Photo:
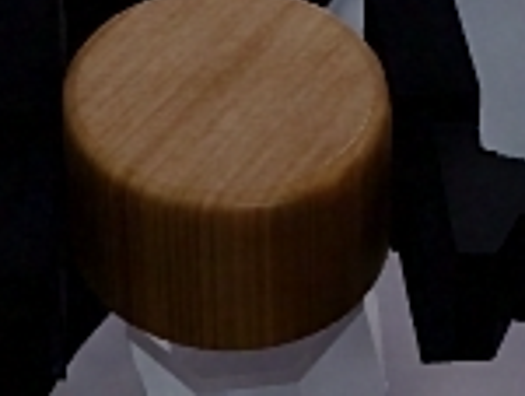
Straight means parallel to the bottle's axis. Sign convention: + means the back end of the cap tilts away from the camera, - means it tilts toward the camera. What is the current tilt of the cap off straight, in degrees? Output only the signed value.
+6

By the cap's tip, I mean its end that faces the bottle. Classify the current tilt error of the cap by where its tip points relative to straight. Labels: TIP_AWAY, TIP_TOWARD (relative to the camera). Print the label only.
TIP_TOWARD

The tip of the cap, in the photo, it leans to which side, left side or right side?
left

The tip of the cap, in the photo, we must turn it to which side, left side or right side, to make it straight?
right

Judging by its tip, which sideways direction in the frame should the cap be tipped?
Right
